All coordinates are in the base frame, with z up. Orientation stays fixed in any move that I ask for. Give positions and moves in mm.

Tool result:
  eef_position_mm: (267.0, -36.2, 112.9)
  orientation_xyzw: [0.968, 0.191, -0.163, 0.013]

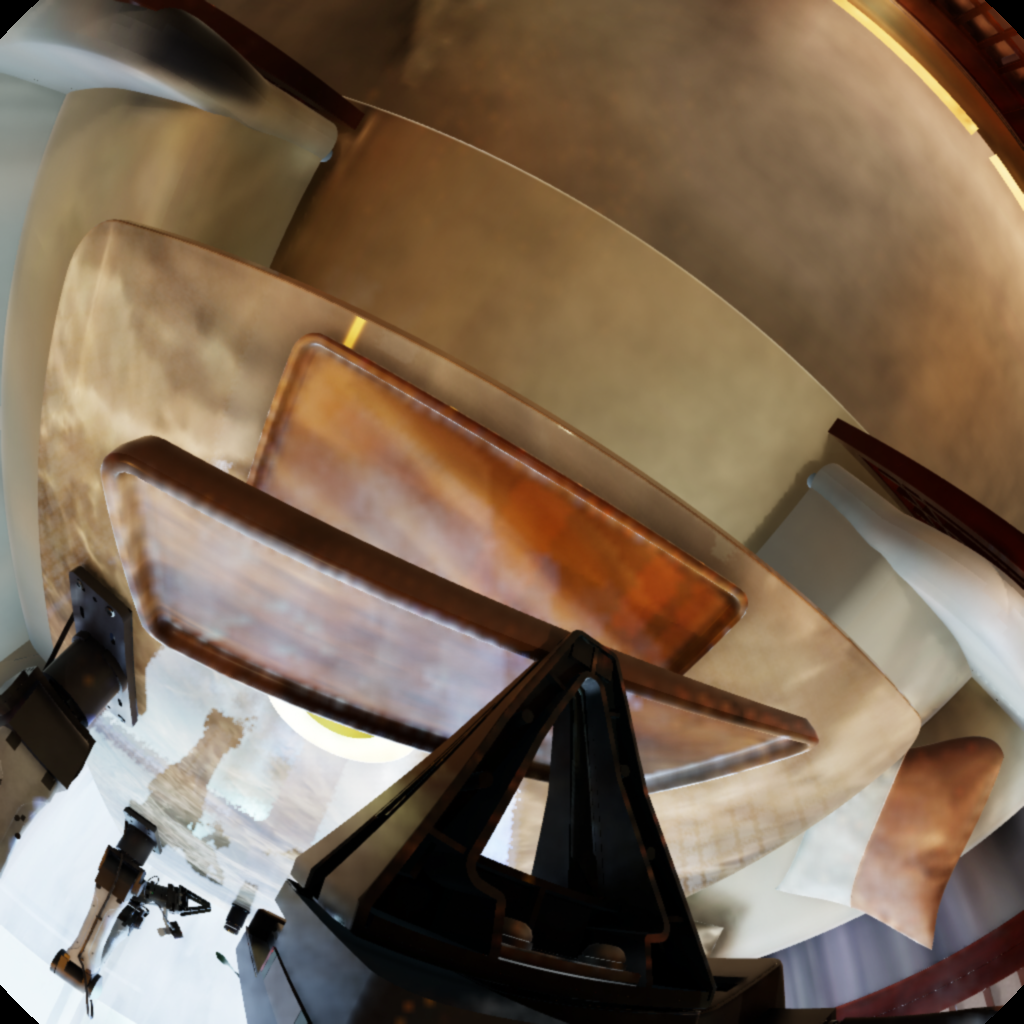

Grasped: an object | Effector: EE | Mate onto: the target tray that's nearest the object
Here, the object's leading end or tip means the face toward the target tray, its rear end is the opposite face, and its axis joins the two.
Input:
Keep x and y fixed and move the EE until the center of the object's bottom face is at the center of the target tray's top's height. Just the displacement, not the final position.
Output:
(0.0, 0.0, -73.9)

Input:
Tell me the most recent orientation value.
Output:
[0.968, 0.191, -0.163, 0.013]
